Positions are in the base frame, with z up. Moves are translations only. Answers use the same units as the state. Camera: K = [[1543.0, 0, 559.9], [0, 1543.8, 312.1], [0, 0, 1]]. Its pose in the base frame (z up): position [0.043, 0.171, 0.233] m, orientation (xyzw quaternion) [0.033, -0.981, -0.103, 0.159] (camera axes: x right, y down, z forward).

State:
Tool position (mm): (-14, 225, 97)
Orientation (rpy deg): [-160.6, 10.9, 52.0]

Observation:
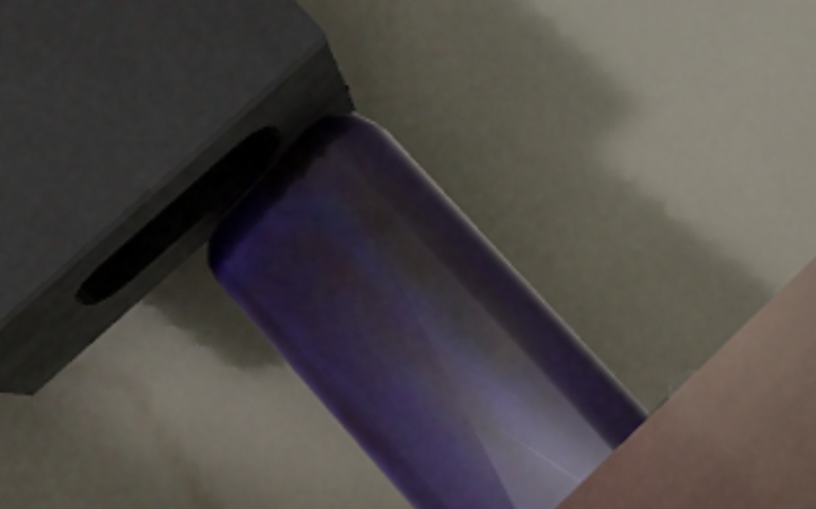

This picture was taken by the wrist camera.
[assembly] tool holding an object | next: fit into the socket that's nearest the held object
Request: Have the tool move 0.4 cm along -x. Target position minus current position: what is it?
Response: (-4, 0, 0)
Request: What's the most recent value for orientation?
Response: [-160.6, 10.9, 52.0]
